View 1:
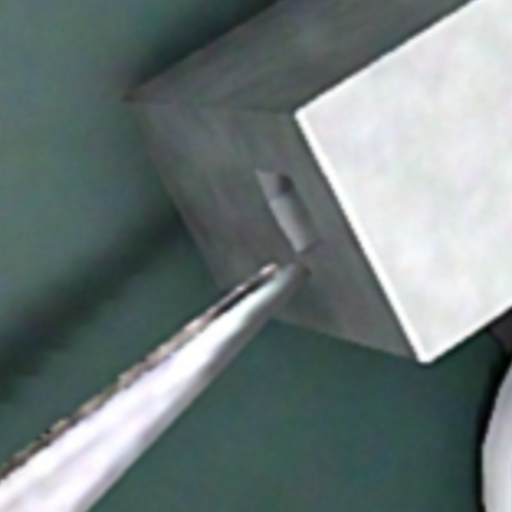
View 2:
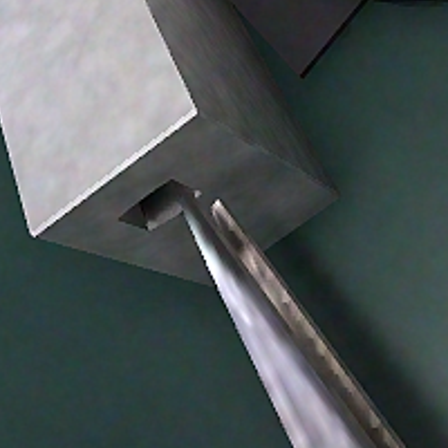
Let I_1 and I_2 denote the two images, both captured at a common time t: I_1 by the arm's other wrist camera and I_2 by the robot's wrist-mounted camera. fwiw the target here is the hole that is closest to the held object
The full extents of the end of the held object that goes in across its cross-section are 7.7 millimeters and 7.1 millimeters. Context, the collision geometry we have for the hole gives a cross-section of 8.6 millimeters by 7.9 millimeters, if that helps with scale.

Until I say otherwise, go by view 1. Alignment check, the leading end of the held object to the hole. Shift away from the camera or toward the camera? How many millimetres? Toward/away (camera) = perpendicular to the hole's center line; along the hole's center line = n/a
toward, 3 mm
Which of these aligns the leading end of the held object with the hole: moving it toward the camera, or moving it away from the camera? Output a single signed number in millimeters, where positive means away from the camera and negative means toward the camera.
-3
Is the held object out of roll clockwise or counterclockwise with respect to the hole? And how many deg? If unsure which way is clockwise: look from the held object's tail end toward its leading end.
counterclockwise, 10 degrees
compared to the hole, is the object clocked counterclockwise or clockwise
counterclockwise
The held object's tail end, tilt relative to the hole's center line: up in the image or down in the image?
down
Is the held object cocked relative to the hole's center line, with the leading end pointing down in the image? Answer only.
no
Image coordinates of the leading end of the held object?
[291, 268]
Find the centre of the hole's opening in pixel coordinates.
[292, 214]
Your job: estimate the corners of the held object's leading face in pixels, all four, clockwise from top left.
[270, 262], [300, 258], [312, 274], [283, 278]
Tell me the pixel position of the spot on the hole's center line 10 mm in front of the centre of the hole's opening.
[199, 274]
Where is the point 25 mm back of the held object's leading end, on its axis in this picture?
[82, 453]
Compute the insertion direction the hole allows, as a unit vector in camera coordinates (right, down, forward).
[0.83, -0.51, 0.23]
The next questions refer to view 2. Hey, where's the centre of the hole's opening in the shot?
[161, 206]
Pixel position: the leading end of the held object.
[201, 200]
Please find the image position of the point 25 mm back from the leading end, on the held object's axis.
[313, 387]
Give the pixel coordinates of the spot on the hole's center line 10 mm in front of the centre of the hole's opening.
[190, 280]
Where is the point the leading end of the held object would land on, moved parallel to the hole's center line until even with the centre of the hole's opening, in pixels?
[196, 187]
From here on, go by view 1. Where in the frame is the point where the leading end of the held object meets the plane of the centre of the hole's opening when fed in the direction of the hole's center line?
[308, 257]
